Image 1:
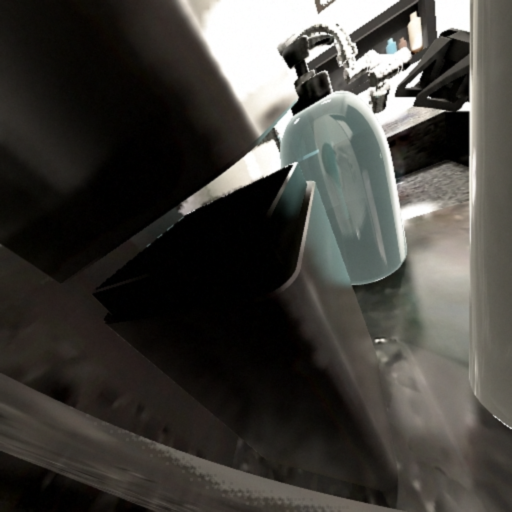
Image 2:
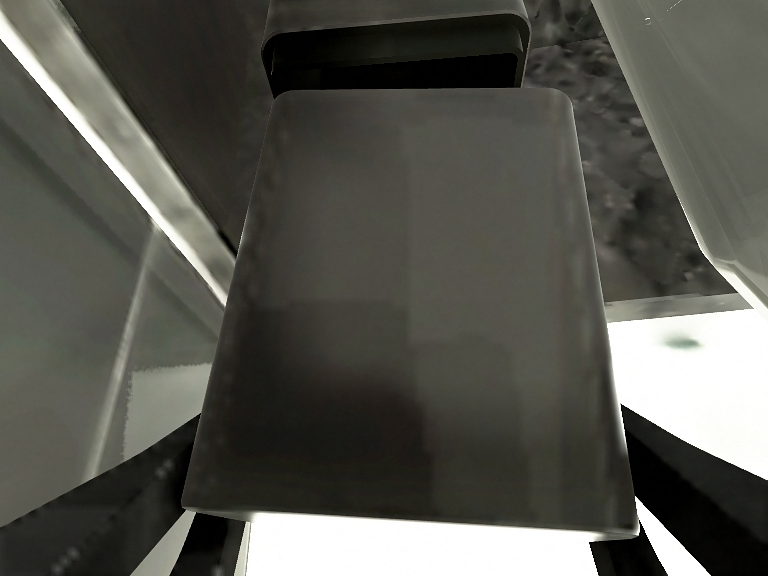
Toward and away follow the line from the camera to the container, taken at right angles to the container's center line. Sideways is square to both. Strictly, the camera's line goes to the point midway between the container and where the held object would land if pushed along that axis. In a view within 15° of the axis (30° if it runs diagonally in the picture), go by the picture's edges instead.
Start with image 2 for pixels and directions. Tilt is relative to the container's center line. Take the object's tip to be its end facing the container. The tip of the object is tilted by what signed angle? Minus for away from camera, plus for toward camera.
+4.6°
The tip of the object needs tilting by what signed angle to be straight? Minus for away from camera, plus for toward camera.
-4.6°
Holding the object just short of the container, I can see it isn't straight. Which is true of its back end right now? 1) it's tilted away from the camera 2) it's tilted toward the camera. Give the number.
1
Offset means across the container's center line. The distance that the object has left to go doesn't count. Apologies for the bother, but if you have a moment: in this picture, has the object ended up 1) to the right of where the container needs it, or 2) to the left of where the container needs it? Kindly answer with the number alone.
1
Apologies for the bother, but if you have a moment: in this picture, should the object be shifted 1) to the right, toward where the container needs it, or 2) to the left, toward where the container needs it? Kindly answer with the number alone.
2
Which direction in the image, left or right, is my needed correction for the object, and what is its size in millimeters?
Left, 4 mm
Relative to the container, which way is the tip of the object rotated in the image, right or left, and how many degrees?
Right, 5.4 degrees
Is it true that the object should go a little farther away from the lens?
No
